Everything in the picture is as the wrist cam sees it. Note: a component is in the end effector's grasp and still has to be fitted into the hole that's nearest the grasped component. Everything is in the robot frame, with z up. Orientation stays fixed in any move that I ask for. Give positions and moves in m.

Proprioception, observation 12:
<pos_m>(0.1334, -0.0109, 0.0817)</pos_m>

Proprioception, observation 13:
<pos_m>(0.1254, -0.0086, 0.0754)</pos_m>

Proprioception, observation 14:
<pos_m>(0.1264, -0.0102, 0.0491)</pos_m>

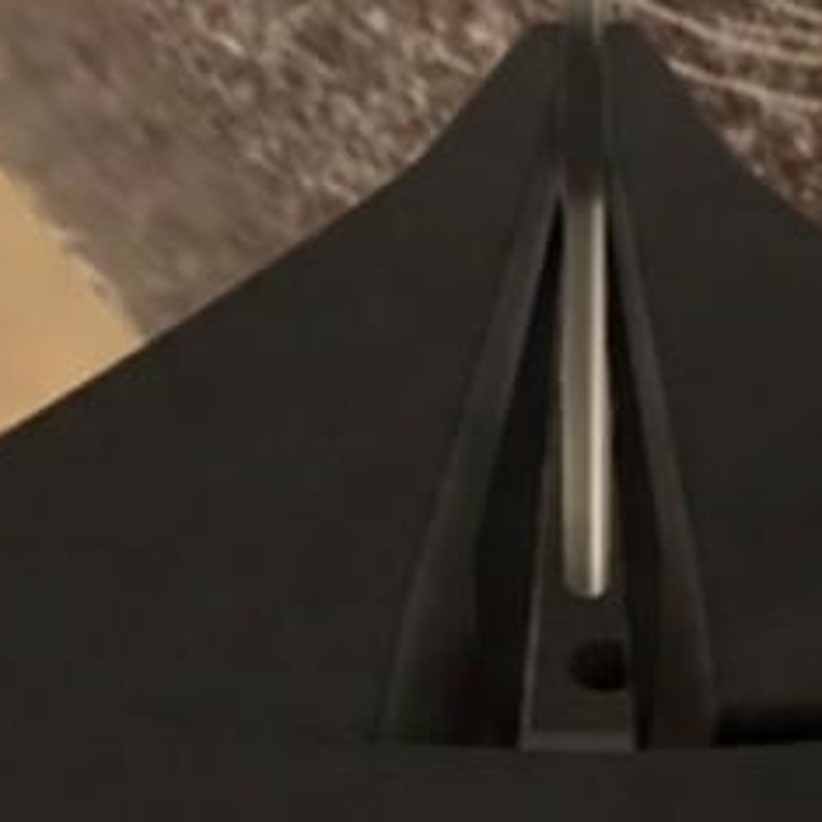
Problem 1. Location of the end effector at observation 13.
(0.1254, -0.0086, 0.0754)
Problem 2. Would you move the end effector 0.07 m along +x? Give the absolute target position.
(0.1964, -0.0102, 0.0491)
